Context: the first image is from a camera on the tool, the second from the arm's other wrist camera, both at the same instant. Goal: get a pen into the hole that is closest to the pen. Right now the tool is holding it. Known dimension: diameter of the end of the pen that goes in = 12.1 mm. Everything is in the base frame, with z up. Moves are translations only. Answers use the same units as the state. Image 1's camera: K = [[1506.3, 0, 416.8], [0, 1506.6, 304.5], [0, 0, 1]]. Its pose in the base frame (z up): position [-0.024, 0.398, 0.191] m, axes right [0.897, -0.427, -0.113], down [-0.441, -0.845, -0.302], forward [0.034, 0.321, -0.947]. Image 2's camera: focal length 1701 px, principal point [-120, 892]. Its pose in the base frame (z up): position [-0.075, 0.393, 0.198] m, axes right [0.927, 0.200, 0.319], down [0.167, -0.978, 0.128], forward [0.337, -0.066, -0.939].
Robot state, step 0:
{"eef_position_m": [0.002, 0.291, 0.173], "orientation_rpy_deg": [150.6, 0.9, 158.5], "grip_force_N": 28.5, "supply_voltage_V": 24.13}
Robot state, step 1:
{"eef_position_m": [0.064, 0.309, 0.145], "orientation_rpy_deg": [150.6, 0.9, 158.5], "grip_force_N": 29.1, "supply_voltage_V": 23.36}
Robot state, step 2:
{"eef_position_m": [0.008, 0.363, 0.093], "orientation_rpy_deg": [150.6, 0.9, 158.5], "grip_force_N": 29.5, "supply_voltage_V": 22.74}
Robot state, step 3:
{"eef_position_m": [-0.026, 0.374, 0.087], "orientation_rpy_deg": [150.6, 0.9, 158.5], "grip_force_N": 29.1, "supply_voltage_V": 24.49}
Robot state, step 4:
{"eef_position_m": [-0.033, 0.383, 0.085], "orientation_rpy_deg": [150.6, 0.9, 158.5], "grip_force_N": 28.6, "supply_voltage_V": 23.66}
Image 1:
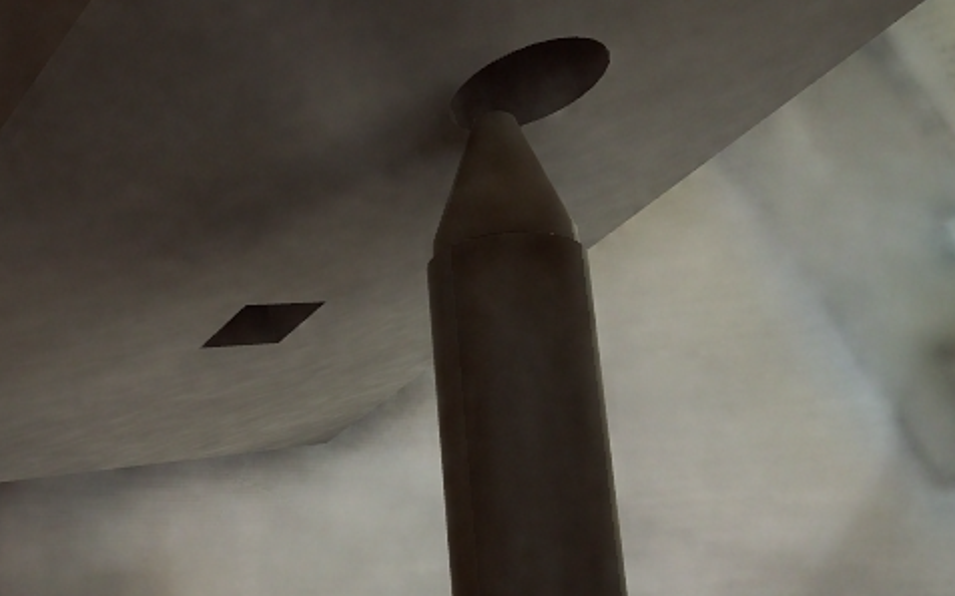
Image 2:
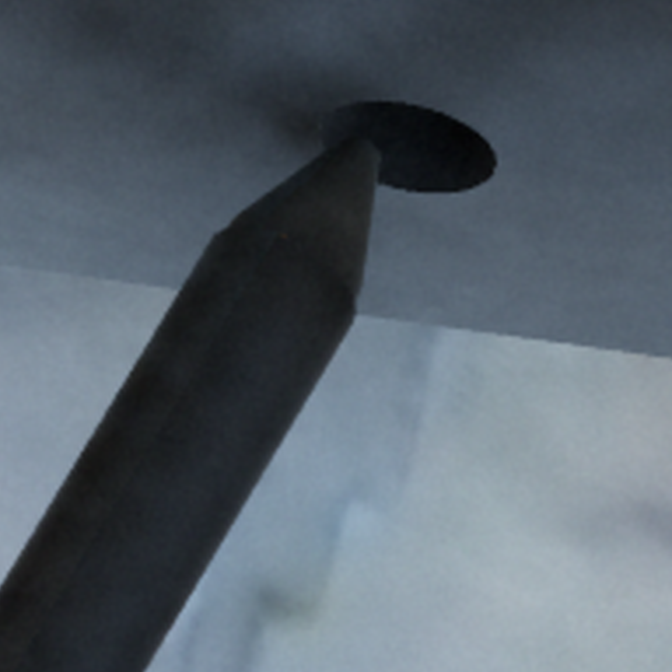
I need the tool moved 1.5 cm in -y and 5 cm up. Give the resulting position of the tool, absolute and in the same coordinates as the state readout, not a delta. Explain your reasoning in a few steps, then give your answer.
Now at [-0.033, 0.383, 0.085]
Move by [0.000, -0.015, 0.050]
x: -0.033 + 0.000 = -0.033
y: 0.383 - 0.015 = 0.368
z: 0.085 + 0.050 = 0.135
Answer: [-0.033, 0.368, 0.135]
